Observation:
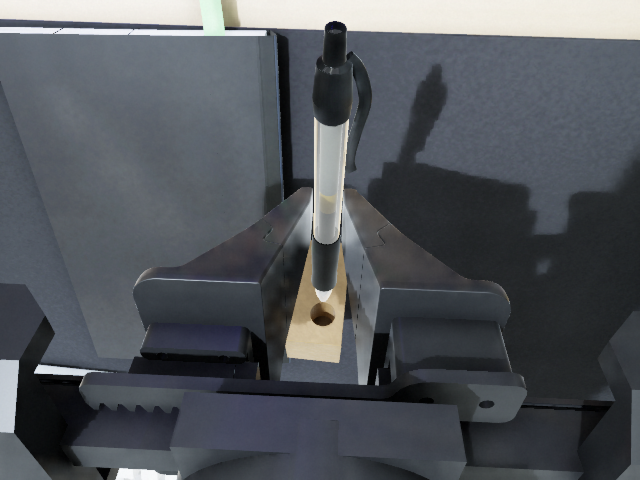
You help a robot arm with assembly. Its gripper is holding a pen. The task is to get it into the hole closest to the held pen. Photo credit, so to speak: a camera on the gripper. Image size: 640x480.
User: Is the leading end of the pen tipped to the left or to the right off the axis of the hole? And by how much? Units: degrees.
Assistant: Left, 1°
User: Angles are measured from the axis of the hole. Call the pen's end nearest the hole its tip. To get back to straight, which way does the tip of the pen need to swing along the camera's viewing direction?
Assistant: Away from the camera
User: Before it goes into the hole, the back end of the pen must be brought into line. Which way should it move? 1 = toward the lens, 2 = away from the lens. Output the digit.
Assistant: 1
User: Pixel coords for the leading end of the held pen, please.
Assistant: (323, 298)
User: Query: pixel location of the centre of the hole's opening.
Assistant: (322, 314)
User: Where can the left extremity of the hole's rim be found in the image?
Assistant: (310, 313)
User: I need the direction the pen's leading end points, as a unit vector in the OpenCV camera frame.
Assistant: [-0.02, 0.55, 0.84]
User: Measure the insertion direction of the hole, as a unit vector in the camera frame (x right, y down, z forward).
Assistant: [0.00, 0.48, 0.88]
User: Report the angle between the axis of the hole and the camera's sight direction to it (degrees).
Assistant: 20°
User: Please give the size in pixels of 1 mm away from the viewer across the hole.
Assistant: 1.9
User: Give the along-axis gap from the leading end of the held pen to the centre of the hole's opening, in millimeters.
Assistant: 21.2 mm
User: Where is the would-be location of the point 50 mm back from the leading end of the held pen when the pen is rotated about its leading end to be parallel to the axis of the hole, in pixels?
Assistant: (324, 250)
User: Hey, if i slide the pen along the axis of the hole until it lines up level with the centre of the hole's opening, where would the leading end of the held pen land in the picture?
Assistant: (322, 314)
